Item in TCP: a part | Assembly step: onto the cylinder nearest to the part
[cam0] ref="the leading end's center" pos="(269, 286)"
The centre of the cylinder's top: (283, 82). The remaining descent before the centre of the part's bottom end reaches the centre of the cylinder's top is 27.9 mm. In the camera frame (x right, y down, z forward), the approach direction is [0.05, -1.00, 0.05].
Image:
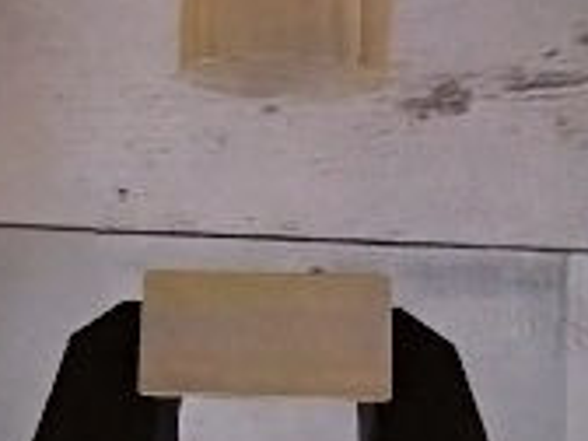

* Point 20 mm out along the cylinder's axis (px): (276, 228)

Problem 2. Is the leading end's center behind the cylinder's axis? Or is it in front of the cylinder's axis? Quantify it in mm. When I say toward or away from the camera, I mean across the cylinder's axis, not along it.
Unclear from this view: somewhere between 10.0 mm in front and 1.0 mm behind. A closer look or another angle would help.
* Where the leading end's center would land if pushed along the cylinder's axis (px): (278, 79)
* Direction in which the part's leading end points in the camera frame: [0.03, -0.98, 0.20]

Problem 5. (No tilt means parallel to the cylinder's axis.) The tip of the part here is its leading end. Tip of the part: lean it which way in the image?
Right

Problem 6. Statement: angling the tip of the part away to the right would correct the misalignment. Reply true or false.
true

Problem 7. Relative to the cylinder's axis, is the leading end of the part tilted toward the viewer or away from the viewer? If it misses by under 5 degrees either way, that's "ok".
Away

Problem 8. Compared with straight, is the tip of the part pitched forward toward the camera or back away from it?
The tip is pitched back away from the camera.
